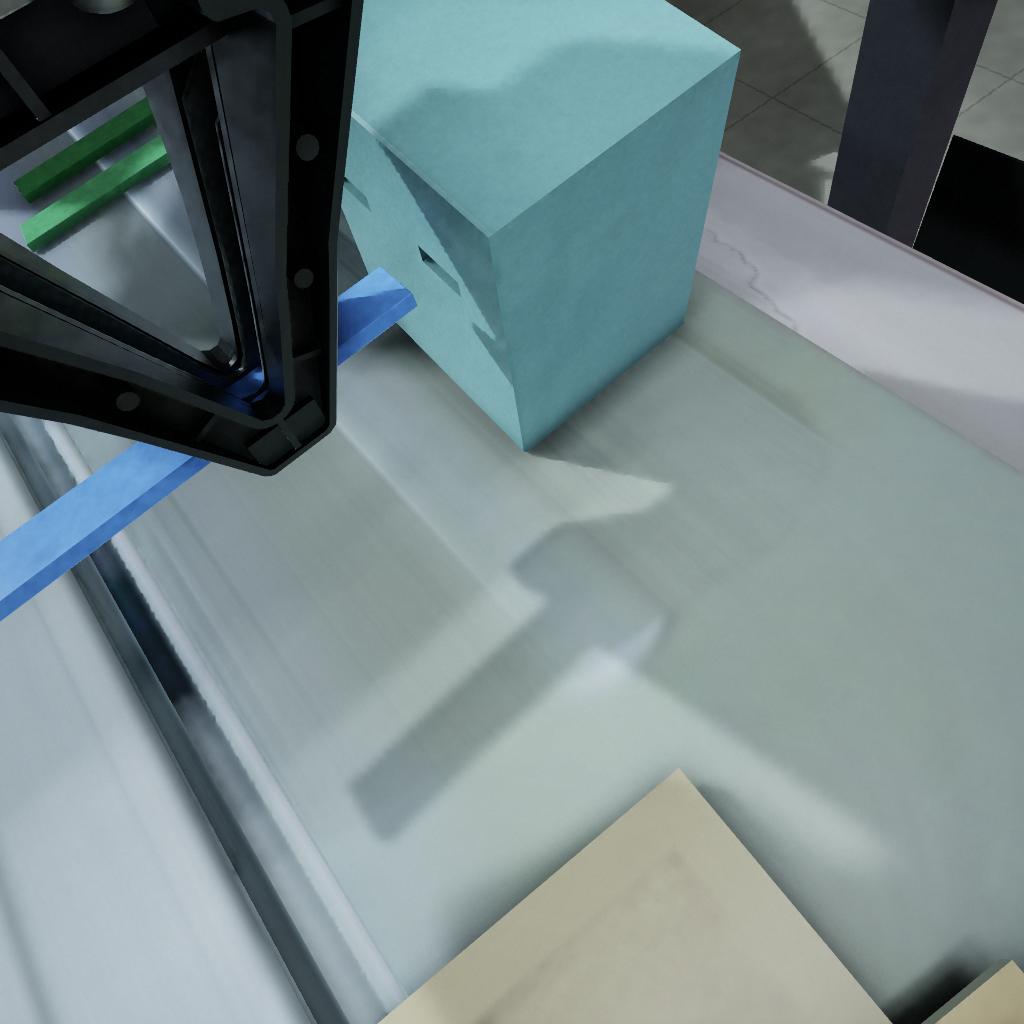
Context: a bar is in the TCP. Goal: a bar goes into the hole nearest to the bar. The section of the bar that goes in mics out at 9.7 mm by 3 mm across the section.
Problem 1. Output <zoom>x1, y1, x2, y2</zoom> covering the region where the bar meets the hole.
<zoom>330, 170, 500, 340</zoom>
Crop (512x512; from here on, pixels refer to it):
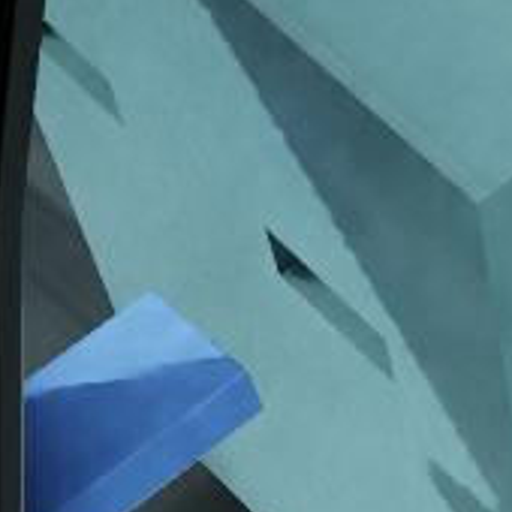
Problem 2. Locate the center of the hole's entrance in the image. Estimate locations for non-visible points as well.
[330, 305]
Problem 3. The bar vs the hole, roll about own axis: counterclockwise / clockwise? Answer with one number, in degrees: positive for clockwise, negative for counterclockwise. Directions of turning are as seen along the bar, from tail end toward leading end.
-11
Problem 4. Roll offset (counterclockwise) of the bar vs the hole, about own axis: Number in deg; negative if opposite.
+11
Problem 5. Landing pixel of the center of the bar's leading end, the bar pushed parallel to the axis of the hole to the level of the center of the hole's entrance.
[314, 270]
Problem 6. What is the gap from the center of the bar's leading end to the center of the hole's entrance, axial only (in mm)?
7 mm
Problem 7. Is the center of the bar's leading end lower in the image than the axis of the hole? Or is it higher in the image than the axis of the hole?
higher
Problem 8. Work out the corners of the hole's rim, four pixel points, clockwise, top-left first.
[264, 226], [385, 339], [396, 385], [278, 274]
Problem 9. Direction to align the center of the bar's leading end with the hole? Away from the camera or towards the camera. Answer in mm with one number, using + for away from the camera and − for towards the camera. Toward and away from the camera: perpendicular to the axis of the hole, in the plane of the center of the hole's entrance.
+1
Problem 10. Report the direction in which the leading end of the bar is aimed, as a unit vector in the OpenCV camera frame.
[0.75, -0.63, 0.19]
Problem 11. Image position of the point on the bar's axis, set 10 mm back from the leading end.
[59, 457]
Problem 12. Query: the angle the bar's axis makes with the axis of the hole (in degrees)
1°
